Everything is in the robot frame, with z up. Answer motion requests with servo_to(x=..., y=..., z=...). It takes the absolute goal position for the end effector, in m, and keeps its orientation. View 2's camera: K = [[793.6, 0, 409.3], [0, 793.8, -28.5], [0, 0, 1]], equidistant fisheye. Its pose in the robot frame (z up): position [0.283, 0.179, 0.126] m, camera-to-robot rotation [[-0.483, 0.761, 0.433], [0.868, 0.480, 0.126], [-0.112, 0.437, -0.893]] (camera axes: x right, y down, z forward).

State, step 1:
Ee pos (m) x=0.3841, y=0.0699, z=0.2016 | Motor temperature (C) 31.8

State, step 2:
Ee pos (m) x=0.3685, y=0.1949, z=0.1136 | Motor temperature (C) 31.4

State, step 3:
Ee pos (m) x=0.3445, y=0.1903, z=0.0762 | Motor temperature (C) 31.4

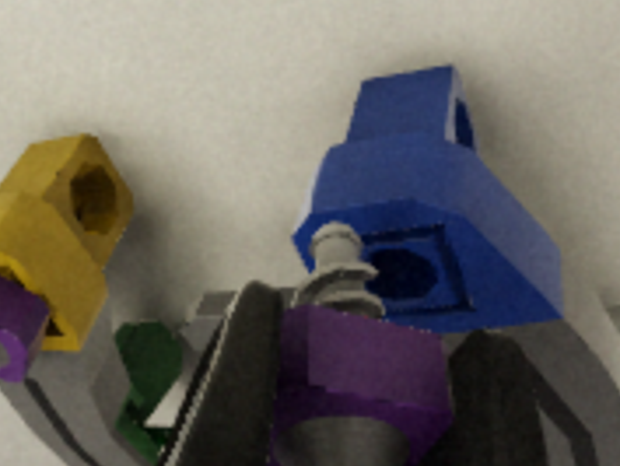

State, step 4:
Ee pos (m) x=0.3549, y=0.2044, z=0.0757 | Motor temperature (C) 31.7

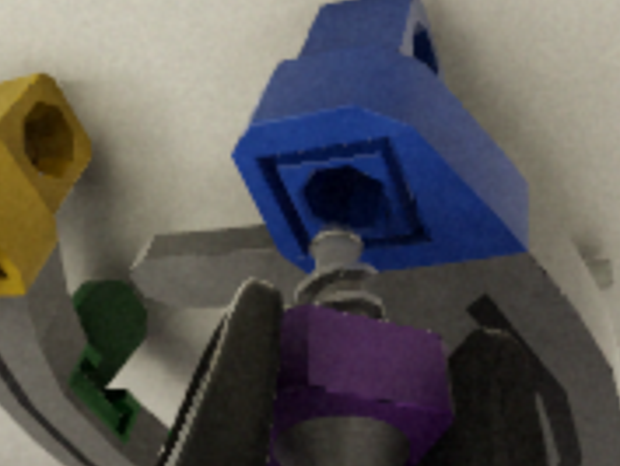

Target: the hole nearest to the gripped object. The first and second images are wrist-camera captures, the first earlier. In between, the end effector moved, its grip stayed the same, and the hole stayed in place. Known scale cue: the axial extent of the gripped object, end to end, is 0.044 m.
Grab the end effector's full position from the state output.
x=0.3549, y=0.2044, z=0.0757
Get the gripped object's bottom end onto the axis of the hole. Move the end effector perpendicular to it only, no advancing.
servo_to(x=0.3550, y=0.2046, z=0.0757)
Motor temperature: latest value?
31.7 C
